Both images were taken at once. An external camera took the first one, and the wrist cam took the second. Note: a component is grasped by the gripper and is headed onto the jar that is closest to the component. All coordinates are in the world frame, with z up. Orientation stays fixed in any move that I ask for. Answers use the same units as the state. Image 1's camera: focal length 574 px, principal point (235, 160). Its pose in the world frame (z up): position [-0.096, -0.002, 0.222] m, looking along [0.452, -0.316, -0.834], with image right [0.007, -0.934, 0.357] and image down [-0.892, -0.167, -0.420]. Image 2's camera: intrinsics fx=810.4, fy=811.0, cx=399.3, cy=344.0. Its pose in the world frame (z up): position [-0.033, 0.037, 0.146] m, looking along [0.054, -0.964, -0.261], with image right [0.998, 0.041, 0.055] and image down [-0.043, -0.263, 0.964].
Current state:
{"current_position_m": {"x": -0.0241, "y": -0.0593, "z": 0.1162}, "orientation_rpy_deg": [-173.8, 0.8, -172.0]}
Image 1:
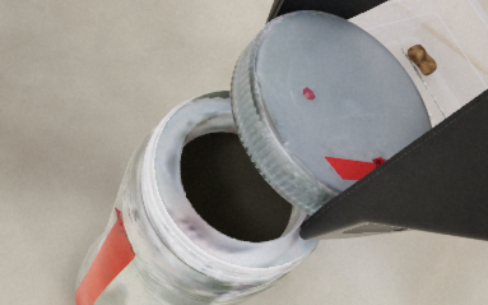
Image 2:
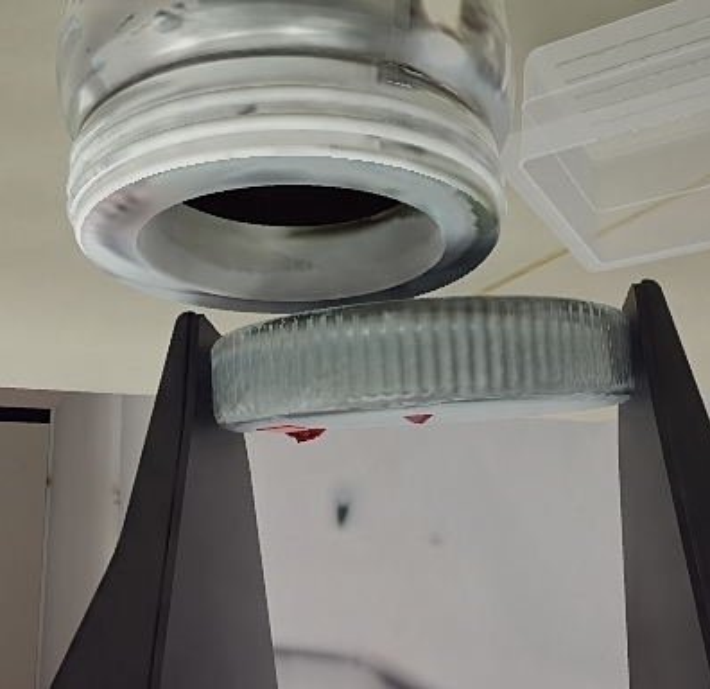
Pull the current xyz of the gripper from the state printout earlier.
{"x": -0.0241, "y": -0.0593, "z": 0.1162}
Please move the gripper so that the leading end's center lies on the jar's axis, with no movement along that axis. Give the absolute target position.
{"x": -0.0385, "y": -0.0415, "z": 0.1162}
